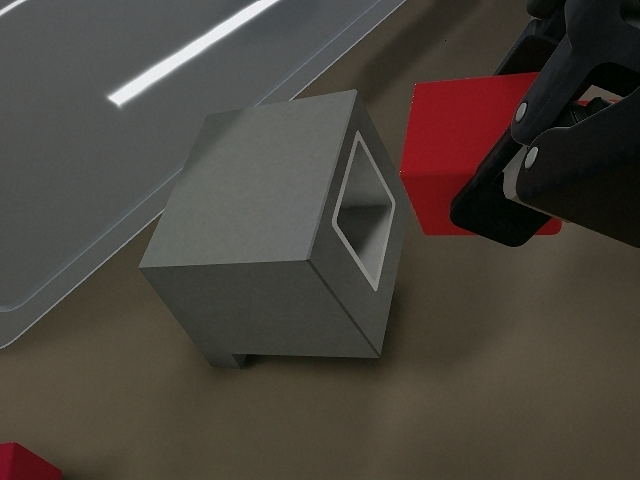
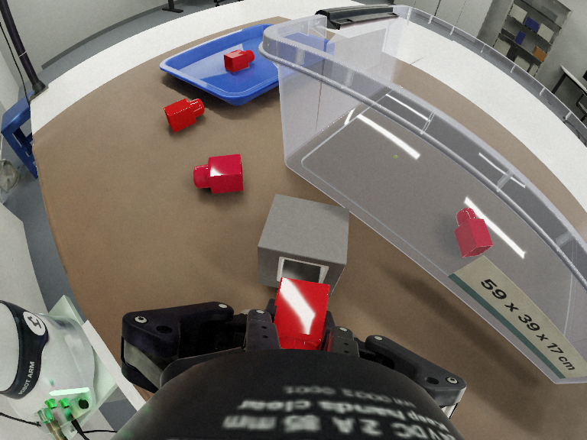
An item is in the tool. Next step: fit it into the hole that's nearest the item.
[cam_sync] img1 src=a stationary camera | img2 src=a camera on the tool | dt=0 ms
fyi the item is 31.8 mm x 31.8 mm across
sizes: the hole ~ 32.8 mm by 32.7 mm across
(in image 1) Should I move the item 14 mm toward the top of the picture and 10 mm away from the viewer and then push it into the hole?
No. That move goes the wrong way. Swing the item's rear end 4 deg toward the top of the picture and 4 deg toward the viewer, pivoting on its leading end. Roll it 6 deg clockwise, as seen from its rear end. Shift the item 14 mm toward the bottom of the picture and 10 mm away from the viewer. Then push it straight in.

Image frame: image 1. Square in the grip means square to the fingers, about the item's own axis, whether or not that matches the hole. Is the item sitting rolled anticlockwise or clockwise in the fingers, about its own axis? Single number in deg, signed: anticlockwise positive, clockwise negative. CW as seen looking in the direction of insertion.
7

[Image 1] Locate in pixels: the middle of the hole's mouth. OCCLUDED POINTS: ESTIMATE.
(367, 212)

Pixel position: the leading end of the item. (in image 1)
(419, 161)

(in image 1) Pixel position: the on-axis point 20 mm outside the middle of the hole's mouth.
(427, 207)

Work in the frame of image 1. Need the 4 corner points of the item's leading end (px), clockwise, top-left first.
(414, 81), (437, 150), (424, 237), (398, 174)

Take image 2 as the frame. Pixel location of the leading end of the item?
(304, 290)

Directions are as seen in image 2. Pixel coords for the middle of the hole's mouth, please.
(301, 274)

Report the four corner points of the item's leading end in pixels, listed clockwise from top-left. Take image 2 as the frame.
(280, 276), (330, 284), (325, 301), (282, 294)

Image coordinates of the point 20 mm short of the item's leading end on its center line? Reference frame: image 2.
(299, 317)

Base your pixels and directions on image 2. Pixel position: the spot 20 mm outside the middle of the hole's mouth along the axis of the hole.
(296, 296)

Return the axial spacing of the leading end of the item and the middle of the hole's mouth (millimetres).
22

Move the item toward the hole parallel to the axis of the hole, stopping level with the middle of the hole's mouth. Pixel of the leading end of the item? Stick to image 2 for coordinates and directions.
(309, 264)

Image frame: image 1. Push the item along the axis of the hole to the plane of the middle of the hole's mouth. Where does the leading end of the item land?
(350, 169)
